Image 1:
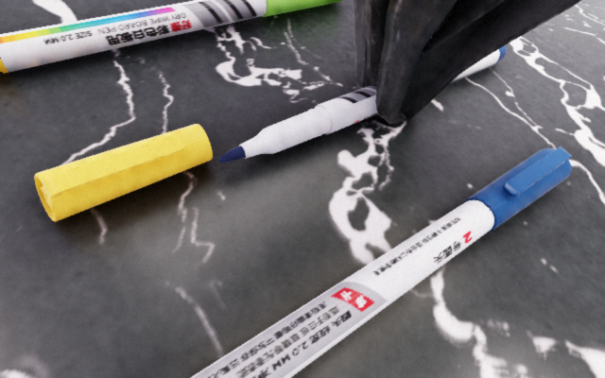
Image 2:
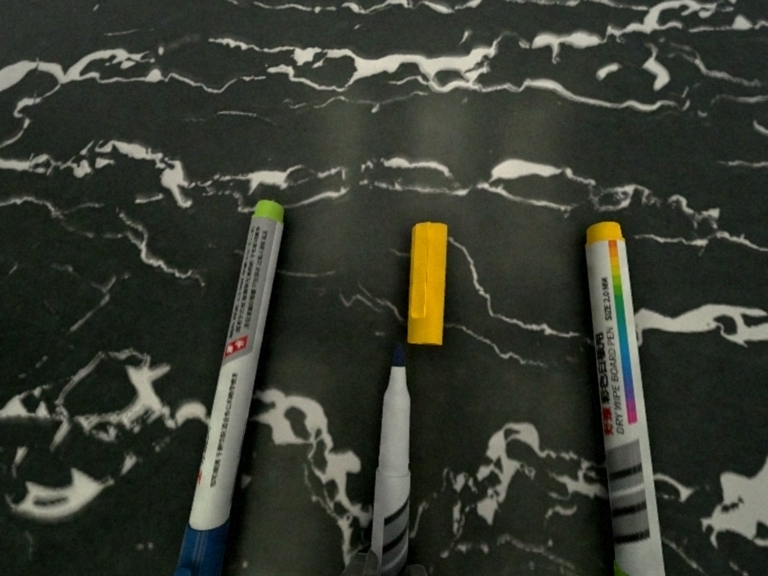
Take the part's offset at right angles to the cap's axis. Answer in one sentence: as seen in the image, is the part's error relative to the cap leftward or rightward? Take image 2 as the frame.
Its error is leftward.
